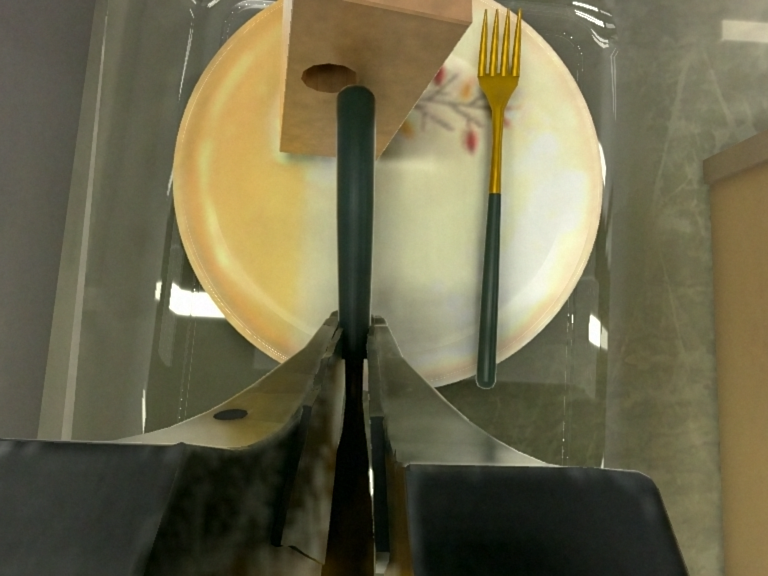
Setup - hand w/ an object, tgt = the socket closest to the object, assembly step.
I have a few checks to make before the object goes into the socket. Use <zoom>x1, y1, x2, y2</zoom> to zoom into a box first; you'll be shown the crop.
<zoom>260, 30, 460, 230</zoom>
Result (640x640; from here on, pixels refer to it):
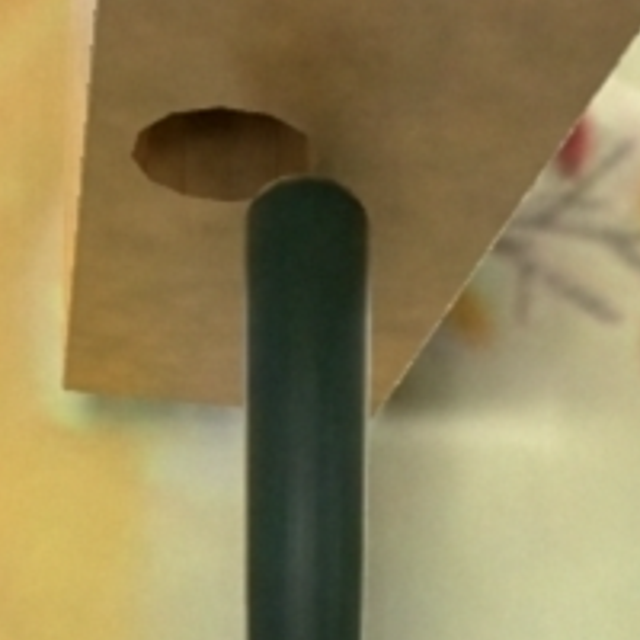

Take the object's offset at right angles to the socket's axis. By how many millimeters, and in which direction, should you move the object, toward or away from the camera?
1.7 mm toward the camera

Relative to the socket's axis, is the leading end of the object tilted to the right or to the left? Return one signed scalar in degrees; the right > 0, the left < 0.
1
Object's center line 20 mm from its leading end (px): [306, 369]
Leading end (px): [307, 190]
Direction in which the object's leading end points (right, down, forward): [0.00, -0.99, 0.14]
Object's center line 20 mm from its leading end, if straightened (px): [309, 375]

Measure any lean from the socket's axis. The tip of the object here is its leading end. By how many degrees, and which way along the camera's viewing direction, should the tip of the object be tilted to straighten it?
3° toward the camera
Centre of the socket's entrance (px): [225, 157]
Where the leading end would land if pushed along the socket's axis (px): [307, 170]
